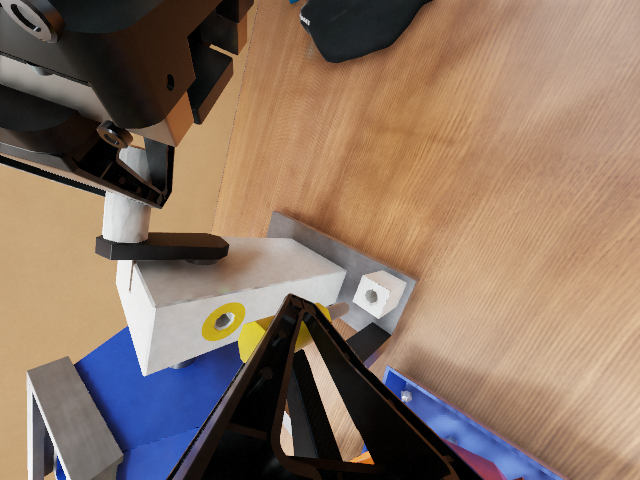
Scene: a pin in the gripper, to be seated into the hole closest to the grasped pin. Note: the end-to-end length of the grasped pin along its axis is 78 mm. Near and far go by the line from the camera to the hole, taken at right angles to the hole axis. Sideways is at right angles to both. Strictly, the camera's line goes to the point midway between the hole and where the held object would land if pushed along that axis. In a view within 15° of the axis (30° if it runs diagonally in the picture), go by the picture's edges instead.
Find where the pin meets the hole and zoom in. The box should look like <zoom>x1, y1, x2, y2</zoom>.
<zoom>300, 260, 400, 360</zoom>
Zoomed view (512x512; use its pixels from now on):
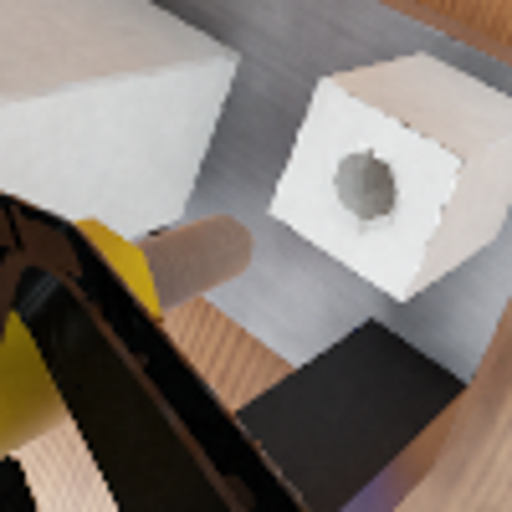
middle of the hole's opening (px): [360, 187]
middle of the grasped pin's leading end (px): [239, 239]
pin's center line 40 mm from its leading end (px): [69, 311]
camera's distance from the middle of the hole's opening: 16.8 cm
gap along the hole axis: 28 mm
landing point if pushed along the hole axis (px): [337, 195]

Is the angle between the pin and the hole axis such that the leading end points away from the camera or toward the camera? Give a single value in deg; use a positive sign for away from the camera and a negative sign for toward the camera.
8

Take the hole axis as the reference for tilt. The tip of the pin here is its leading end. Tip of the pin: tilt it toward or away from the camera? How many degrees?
Toward, 8°

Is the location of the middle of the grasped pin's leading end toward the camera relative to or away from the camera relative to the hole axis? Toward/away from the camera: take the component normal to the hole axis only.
away

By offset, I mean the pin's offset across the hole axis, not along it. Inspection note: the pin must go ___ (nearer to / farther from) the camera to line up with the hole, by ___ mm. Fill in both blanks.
Nearer to, 4 mm
